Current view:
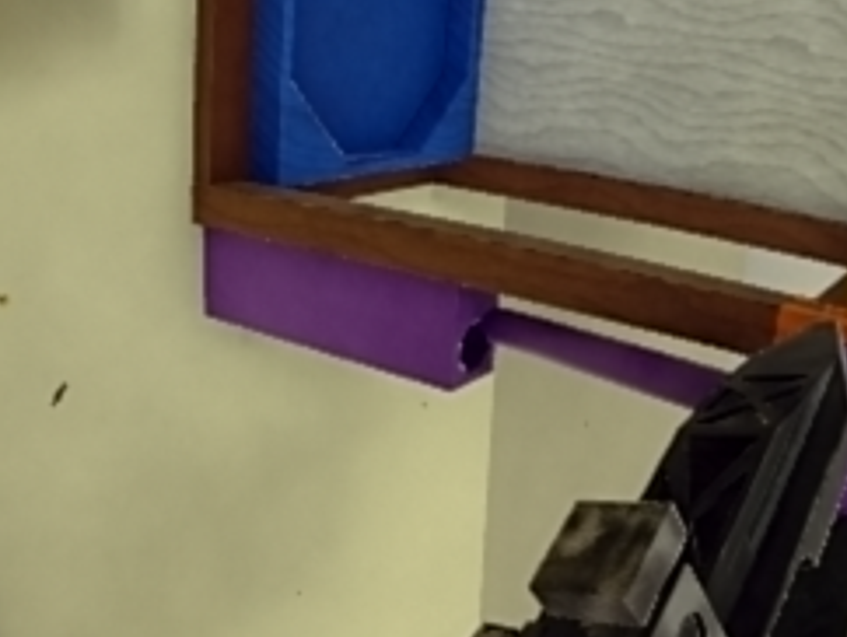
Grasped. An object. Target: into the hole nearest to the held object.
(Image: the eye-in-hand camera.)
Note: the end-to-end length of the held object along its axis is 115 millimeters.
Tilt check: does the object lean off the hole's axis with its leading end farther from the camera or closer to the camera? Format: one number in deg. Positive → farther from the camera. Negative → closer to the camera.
+27

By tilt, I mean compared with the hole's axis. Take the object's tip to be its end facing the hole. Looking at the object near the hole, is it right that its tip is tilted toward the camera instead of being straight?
No
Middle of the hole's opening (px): [476, 346]
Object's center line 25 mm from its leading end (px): [549, 340]
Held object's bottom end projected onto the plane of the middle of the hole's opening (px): [480, 319]
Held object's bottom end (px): [491, 322]
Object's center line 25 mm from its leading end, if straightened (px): [580, 345]
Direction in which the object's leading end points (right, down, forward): [-0.56, -0.23, 0.80]
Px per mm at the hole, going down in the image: 4.0

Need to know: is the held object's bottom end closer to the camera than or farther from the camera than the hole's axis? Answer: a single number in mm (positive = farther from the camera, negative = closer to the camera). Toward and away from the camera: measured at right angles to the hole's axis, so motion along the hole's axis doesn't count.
-1.6
